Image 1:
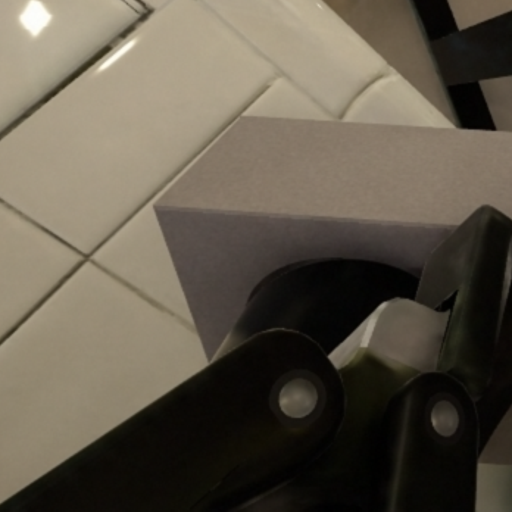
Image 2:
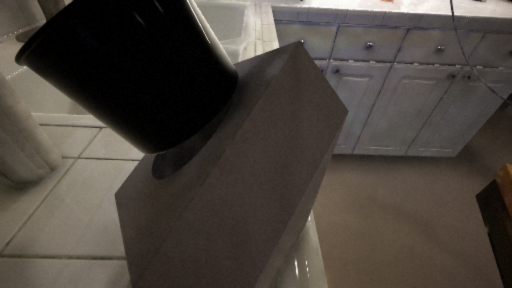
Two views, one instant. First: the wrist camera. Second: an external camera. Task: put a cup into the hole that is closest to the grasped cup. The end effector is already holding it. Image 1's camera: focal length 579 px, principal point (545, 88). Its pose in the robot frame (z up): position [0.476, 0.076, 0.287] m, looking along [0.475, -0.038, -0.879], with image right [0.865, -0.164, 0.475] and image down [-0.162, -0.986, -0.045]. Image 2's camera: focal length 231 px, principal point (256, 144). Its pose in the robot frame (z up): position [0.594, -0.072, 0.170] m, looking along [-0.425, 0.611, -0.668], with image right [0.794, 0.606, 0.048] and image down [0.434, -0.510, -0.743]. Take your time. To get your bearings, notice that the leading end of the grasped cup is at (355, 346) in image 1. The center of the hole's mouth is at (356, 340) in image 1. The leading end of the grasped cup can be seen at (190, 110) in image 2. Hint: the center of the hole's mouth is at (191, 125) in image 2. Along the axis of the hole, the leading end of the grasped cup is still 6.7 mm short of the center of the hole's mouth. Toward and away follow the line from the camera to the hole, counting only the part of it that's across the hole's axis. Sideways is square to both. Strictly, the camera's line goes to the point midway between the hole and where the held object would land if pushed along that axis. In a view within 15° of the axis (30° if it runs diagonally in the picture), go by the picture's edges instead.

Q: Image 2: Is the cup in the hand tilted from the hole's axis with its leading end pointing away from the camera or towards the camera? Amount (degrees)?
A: away, 5°
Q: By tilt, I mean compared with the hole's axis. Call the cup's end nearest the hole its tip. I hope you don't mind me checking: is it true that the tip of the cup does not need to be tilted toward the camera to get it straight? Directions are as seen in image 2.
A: No
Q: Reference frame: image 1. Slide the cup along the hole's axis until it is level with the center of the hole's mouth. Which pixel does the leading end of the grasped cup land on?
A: (362, 329)
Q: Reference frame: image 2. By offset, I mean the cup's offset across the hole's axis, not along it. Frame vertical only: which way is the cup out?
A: Toward the top
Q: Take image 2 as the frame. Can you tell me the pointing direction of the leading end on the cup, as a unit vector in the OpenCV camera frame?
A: [0.50, 0.65, 0.57]
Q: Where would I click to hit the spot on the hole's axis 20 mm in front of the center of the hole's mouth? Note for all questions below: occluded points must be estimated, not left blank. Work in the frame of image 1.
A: (333, 397)
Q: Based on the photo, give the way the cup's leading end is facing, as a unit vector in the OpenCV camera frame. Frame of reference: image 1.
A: [-0.07, -0.35, 0.94]
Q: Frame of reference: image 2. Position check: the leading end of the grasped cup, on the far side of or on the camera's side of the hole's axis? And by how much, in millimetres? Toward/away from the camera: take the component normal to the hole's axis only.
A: camera's side, 1.5 mm
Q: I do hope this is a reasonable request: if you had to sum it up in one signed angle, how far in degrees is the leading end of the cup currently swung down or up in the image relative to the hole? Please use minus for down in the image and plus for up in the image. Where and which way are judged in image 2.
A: -9°
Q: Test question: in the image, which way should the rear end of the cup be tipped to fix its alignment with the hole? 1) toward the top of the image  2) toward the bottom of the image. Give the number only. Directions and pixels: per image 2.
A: 2
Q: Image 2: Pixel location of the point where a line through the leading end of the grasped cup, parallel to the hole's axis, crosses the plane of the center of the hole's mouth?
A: (199, 117)
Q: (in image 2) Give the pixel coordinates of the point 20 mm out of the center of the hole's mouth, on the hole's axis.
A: (163, 103)
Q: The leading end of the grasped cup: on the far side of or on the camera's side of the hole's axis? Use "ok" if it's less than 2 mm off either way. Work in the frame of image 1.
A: camera's side
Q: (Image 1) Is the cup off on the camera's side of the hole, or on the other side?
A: the camera's side
